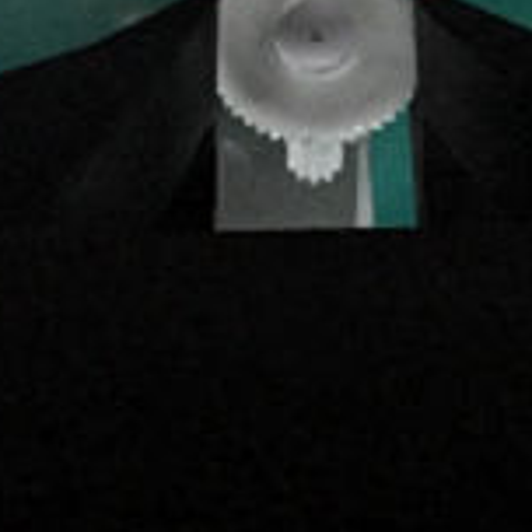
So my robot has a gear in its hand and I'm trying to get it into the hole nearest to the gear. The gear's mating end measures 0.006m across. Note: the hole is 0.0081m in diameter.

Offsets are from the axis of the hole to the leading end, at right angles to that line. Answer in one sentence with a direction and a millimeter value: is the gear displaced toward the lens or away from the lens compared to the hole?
It is displaced 10.4 mm toward the lens.

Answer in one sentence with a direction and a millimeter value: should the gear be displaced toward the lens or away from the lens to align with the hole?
It should be displaced 10.4 mm away from the lens.

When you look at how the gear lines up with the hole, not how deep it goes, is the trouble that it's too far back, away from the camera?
No

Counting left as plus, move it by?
11.0 mm

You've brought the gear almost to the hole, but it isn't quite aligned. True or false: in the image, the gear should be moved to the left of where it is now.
True

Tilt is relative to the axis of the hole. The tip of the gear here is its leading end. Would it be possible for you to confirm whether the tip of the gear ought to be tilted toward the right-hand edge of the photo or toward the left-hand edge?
It ought to be tilted toward the right-hand edge.

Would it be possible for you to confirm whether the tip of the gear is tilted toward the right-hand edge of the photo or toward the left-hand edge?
It is tilted toward the left-hand edge.
